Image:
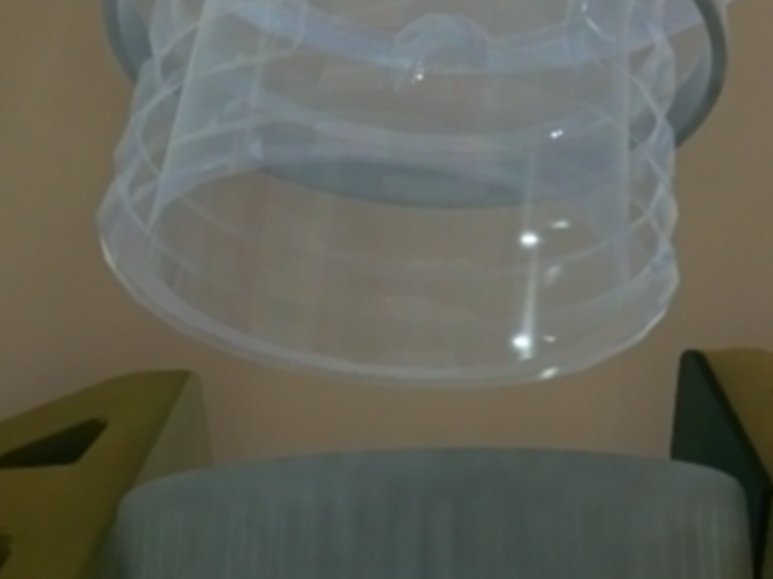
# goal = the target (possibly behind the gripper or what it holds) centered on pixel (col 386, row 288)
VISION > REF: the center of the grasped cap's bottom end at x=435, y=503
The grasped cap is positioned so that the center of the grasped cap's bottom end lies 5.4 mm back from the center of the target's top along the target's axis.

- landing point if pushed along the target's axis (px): x=444, y=408
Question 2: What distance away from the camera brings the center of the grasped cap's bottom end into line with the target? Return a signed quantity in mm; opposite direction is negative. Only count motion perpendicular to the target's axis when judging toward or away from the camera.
-17
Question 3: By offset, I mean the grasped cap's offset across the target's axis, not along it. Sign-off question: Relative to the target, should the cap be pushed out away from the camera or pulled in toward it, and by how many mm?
In toward the camera, 17 mm
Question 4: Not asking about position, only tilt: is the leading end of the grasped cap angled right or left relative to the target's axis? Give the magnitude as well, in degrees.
left, 6 degrees
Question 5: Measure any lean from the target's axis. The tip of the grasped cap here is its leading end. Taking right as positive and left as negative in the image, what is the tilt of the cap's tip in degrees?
-6°
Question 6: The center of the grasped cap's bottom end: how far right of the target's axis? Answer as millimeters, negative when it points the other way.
4
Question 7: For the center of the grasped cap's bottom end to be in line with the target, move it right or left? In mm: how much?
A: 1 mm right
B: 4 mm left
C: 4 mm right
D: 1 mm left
B
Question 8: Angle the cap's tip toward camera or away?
away
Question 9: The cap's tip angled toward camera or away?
toward
